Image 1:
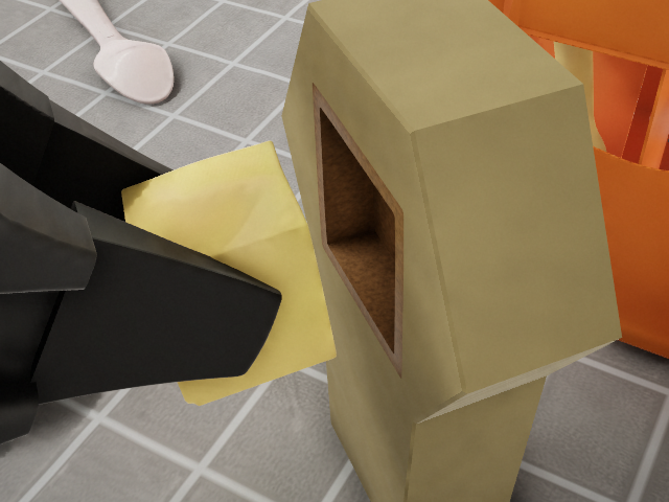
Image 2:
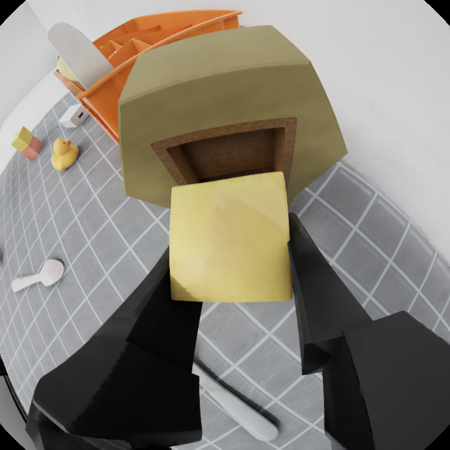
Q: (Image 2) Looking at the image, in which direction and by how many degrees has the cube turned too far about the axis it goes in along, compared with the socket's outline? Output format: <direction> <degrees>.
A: counterclockwise 7.2
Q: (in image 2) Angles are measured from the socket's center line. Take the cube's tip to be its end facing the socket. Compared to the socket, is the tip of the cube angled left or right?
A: Right.
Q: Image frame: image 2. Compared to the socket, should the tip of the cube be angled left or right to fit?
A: Left.
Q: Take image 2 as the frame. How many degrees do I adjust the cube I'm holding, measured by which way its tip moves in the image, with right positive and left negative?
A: -6.3°
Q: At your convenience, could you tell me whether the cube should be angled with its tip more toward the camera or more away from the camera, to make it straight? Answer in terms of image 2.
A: Away
